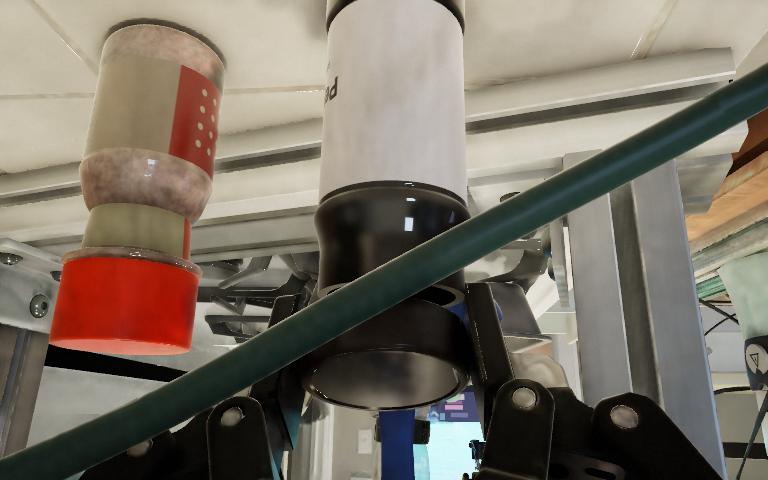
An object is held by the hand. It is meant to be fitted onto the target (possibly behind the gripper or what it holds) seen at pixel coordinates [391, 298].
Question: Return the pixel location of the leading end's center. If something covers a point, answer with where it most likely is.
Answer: (384, 335)
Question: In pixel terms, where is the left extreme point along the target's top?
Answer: (317, 297)
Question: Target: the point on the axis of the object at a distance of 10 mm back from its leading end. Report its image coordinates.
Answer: (384, 370)
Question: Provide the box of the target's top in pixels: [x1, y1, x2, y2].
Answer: [316, 280, 465, 312]
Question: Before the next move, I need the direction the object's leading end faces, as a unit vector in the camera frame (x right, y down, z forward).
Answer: [-0.01, -0.81, 0.59]
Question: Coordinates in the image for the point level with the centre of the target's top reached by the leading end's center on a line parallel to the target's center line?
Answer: (385, 302)
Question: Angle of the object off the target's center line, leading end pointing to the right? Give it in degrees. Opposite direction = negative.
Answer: -1
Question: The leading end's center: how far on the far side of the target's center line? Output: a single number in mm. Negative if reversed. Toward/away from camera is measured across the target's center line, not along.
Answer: 6
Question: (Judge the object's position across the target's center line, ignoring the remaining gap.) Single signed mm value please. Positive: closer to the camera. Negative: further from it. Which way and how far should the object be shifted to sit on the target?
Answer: 6
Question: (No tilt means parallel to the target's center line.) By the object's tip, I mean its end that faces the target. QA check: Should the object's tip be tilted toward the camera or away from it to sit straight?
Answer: The tip should be tilted 18° toward the camera.
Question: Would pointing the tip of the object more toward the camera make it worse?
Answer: No
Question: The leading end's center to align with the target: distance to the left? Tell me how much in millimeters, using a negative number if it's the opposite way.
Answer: -2
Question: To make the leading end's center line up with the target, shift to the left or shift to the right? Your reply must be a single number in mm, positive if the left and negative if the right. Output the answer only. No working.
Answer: -2
